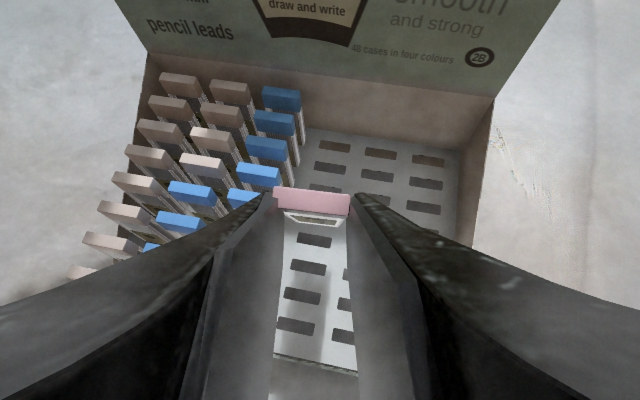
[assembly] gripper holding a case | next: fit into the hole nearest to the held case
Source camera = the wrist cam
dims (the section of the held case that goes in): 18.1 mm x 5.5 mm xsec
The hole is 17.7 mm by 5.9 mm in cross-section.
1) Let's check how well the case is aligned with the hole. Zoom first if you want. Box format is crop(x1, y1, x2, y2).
crop(180, 90, 410, 320)
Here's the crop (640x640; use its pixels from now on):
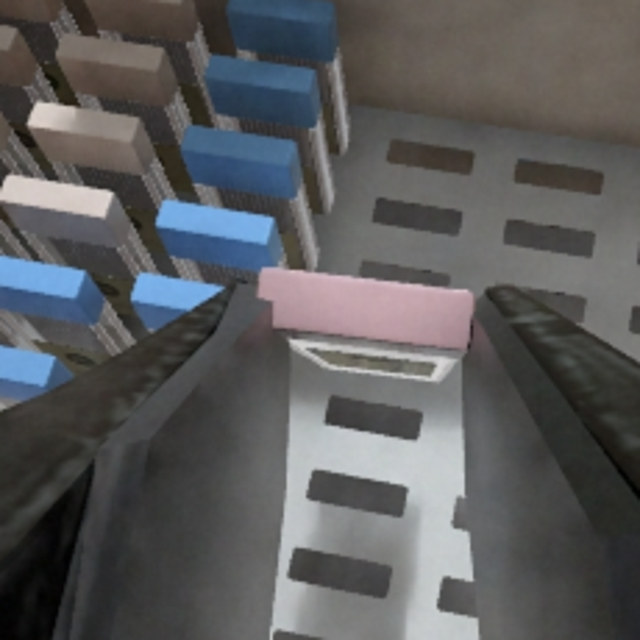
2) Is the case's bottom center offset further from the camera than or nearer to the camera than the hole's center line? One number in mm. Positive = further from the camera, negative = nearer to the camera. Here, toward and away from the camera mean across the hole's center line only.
-0.7
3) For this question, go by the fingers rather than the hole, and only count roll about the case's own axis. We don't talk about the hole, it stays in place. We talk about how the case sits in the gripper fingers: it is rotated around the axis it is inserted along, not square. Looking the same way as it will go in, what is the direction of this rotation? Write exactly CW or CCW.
CW
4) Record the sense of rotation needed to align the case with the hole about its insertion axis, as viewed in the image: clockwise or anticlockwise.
clockwise
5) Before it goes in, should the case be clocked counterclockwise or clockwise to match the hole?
clockwise
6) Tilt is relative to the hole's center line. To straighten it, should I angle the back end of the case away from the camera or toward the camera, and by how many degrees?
Away from the camera, 17 degrees
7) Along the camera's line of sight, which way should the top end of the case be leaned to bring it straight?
Away from the camera
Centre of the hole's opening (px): [373, 418]
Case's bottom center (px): [385, 358]
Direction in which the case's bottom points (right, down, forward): [0.02, 0.11, 0.99]
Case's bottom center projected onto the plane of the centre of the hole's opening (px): [392, 419]
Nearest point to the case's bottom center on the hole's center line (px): [363, 357]
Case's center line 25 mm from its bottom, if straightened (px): [377, 291]
